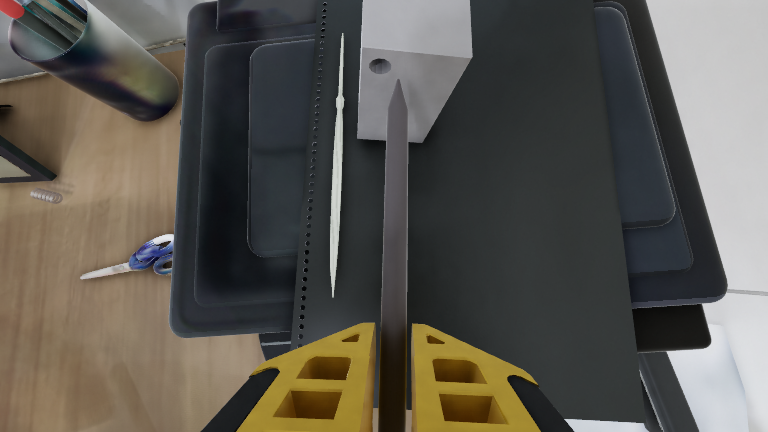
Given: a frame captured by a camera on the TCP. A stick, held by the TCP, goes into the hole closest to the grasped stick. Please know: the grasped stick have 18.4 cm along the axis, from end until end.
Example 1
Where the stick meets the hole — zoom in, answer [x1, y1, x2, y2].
[310, 30, 460, 180]
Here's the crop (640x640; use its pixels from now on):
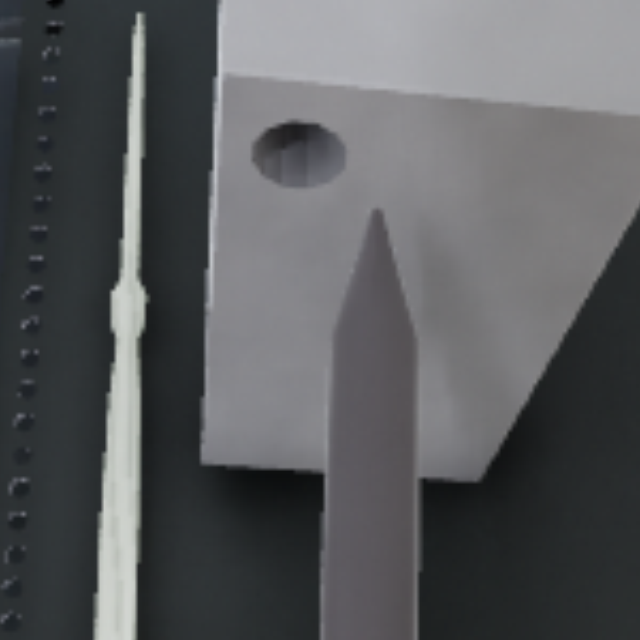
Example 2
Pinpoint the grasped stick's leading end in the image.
(376, 208)
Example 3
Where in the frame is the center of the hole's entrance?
(299, 156)
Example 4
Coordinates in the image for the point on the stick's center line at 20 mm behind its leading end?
(373, 398)
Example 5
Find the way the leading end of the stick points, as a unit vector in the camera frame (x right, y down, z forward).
[0.03, -0.97, 0.24]
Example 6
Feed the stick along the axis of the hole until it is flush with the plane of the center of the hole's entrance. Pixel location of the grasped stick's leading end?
(377, 101)
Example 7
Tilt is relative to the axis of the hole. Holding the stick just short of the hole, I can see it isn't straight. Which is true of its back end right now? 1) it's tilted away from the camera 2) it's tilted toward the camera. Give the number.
2
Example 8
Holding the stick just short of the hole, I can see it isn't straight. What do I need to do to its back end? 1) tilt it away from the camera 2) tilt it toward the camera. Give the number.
1
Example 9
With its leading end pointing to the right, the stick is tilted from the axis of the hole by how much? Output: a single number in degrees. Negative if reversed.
1
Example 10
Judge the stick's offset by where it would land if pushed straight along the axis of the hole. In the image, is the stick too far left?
No
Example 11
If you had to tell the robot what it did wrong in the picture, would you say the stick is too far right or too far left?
I'd say it's too far right.
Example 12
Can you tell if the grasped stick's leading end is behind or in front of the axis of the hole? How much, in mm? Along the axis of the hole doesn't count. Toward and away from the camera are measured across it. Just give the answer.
8 mm in front
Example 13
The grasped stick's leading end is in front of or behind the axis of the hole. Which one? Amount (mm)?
8 mm in front
